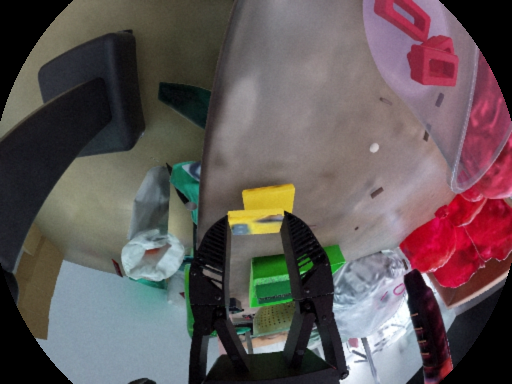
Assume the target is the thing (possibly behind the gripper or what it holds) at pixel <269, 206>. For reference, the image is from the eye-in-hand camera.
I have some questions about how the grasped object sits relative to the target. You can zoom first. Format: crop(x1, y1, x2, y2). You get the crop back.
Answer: crop(160, 140, 310, 290)
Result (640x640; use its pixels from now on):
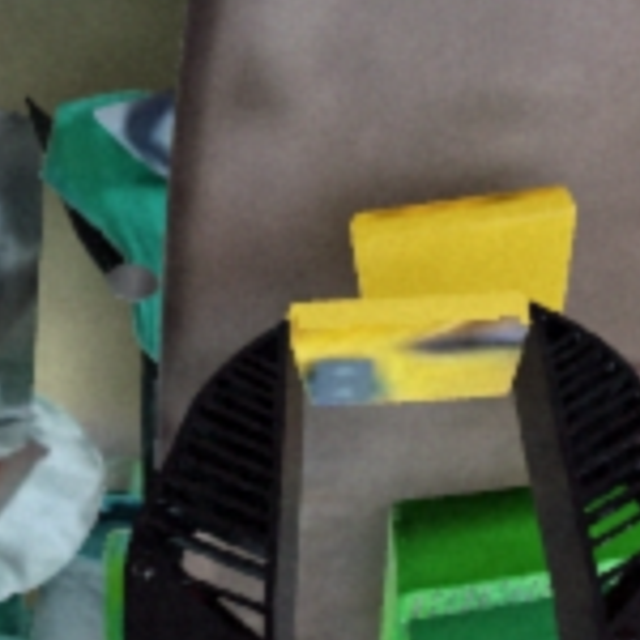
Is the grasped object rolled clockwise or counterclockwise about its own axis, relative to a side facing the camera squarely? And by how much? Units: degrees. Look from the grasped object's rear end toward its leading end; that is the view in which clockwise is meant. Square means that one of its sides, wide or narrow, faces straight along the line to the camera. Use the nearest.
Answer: 1.6 degrees clockwise
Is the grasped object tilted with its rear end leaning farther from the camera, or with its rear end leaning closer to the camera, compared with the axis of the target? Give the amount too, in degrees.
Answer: 9.3 degrees farther
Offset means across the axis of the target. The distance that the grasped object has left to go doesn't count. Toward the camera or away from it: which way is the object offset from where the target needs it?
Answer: Away
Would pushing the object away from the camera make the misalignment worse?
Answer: Yes
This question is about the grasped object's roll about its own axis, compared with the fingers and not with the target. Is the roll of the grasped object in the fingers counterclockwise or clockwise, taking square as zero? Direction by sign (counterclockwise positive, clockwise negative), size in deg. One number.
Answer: -0.2
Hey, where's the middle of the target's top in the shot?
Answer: (468, 283)
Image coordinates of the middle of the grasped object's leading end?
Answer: (407, 336)
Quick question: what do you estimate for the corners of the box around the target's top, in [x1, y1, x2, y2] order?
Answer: [352, 207, 579, 348]
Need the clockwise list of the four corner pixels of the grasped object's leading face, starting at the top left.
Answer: (287, 299), (526, 286), (506, 365), (308, 376)
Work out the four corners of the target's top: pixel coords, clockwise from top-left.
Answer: (352, 239), (579, 207), (563, 318), (370, 348)
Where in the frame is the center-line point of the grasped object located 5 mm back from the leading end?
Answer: (409, 361)
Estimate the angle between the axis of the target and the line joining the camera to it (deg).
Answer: 51.2
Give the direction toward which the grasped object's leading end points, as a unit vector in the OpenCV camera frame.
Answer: [-0.06, -0.82, 0.57]
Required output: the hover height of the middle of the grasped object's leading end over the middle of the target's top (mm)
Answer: 7.3
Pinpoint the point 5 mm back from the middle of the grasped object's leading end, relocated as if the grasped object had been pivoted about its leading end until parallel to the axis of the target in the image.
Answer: (411, 358)
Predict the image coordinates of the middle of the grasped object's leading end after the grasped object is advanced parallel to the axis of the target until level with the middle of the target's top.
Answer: (402, 305)
